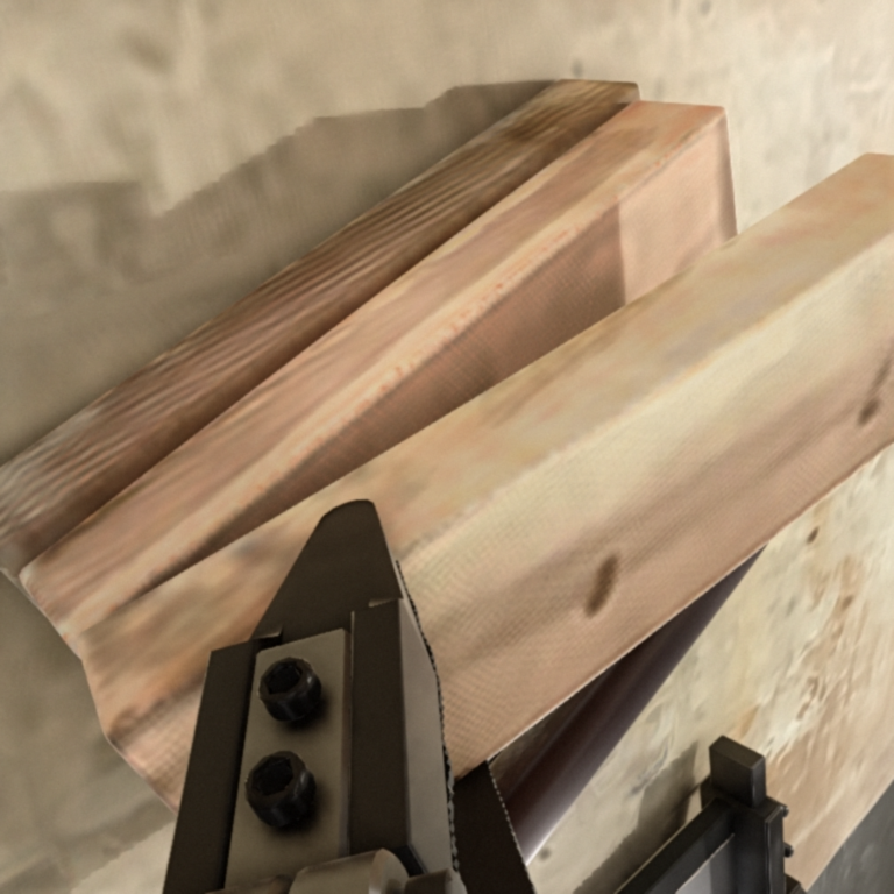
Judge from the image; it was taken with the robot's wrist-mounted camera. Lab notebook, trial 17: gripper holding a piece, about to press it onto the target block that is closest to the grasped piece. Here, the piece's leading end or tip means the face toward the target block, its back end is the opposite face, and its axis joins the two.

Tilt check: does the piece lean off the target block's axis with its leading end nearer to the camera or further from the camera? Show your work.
If it were straight, the piece would be seen about 55° from end-on
It's seen about 46° from end-on
Its back end leans 55 - 46 = 9° nearer to the camera, so its leading end points further from the camera
Final answer: further

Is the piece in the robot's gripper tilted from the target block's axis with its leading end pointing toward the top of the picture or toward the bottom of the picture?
up

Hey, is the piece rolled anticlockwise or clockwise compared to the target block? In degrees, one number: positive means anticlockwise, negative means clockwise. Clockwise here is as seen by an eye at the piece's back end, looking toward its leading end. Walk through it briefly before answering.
Across its leading end, its midline runs from x=151, y=734 to x=868, y=253
Matched to the target block, that would run from x=168, y=753 to x=867, y=231
So it's rolled about 4° clockwise
Final answer: -4

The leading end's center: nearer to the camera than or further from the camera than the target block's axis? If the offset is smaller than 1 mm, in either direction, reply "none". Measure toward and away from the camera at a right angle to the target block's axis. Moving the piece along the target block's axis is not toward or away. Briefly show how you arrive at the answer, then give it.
Leading end at x=566, y=455, target block at x=500, y=420
Gap along the axis ≈ 15.3 mm
Pushed straight on, it lands at x=504, y=428
Its miss has a component of 7.6 px further from the camera
Scale that way ≈ 3.47 px/mm
Offset = 7.6 / 3.47 = 2.2 mm
Final answer: further
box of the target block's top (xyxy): [62, 102, 746, 804]
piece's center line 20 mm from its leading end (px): x=646, y=502
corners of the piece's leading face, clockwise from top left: x=70, y=633, x=866, y=145, x=870, y=348, x=219, y=818
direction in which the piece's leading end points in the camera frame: [-0.51, -0.36, 0.78]
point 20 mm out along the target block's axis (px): x=583, y=456
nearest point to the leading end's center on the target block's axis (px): x=562, y=447
